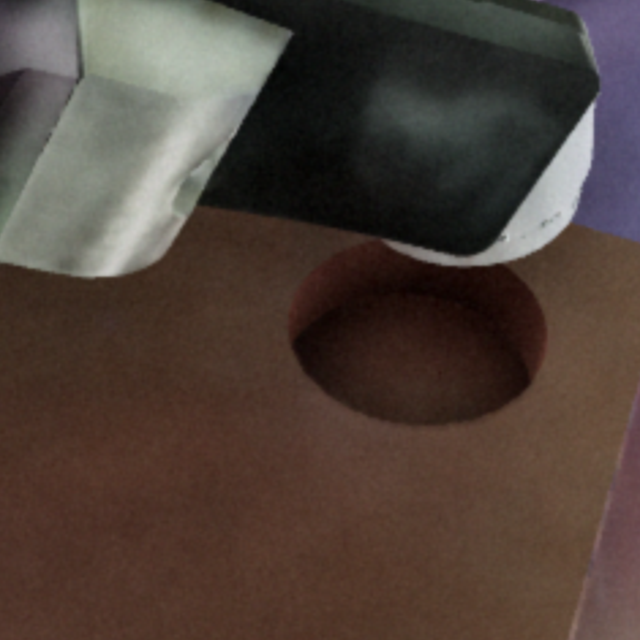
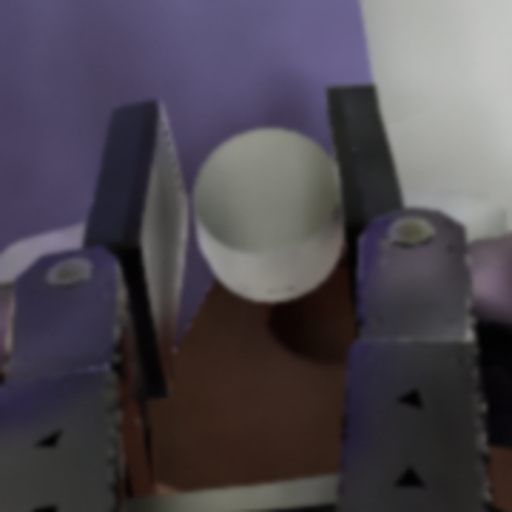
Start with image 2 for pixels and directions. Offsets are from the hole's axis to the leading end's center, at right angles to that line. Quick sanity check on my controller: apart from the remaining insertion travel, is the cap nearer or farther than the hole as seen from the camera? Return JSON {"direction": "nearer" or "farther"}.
{"direction": "farther"}
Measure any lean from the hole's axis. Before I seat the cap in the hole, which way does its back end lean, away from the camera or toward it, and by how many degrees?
Toward the camera, by 8 degrees.
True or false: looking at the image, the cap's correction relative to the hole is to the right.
True
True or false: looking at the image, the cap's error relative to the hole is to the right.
False
